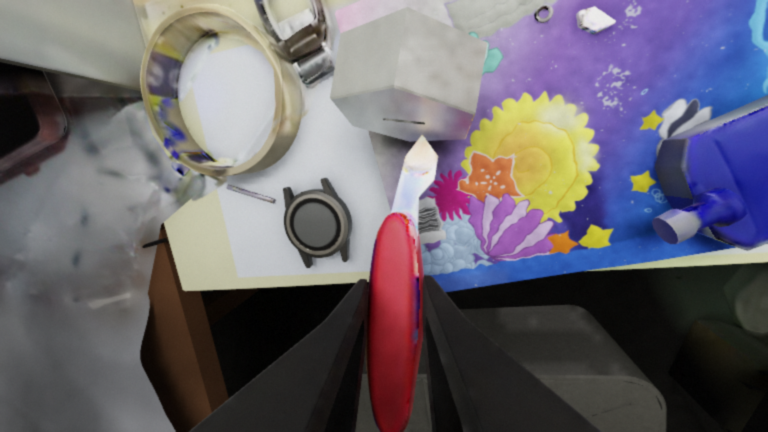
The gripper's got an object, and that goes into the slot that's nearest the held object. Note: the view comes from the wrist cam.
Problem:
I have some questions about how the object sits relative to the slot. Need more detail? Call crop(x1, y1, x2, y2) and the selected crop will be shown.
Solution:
crop(330, 110, 510, 290)
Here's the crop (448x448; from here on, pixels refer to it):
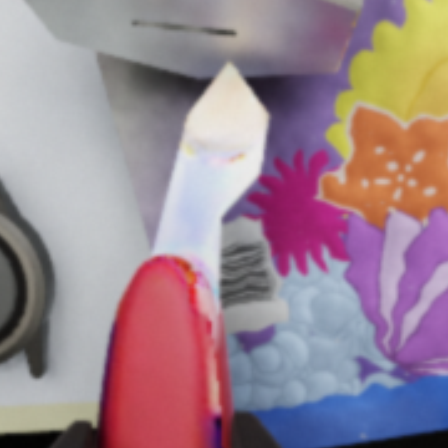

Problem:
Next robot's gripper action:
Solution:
Tilt the object's back end 4° to the left, pivoting on its leading end. Move the object 7.9 mm to the left and 9.2 mm toward the viewer. Then guide it straight in.
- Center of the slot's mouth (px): [183, 28]
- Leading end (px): [230, 62]
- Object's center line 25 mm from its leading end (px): [215, 220]
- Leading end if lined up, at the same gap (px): [181, 35]
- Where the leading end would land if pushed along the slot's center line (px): [231, 54]
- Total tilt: 4°
